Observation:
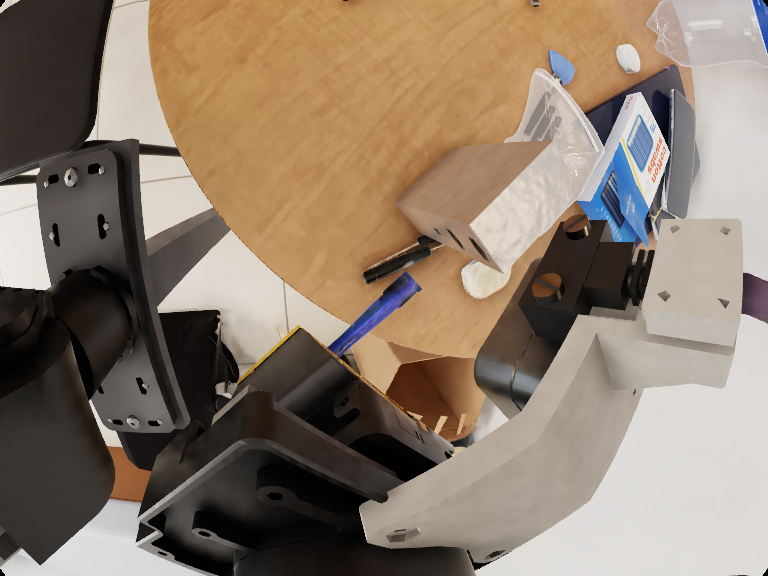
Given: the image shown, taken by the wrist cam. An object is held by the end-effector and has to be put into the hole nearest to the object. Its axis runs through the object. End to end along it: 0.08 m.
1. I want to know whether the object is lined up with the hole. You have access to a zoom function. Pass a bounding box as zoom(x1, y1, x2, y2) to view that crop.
zoom(320, 140, 520, 340)
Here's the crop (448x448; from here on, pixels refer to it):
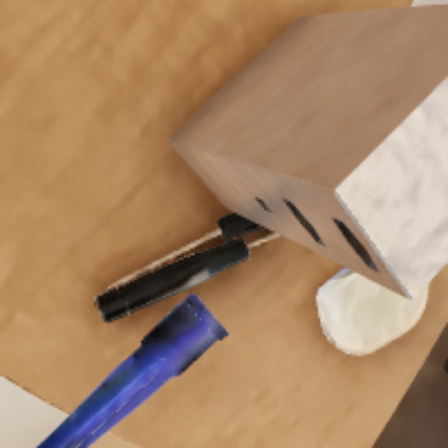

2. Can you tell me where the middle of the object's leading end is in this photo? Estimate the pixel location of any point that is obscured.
[211, 312]

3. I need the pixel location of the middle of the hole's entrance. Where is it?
[304, 222]

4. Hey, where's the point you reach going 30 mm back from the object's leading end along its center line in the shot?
[98, 415]

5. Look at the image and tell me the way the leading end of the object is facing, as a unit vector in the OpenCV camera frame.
[0.74, -0.68, -0.03]

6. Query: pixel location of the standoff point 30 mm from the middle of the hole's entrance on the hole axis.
[202, 323]

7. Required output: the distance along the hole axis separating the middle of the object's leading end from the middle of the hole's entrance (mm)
27 mm

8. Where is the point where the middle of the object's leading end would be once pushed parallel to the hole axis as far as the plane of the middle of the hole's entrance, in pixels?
[309, 216]

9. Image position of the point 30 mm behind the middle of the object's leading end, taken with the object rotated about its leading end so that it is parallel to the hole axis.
[102, 419]

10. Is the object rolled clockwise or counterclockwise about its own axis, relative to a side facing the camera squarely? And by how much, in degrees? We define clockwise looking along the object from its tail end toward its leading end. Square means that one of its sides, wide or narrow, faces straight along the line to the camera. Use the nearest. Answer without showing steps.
clockwise, 28 deg

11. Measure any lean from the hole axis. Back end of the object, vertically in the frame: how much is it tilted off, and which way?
2°, up

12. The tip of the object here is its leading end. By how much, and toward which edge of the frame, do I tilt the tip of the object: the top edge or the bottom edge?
2° toward the top edge

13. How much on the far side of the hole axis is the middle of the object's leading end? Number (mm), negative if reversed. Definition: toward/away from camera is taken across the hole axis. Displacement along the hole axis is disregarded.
-7

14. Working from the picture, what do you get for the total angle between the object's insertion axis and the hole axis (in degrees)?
2 deg
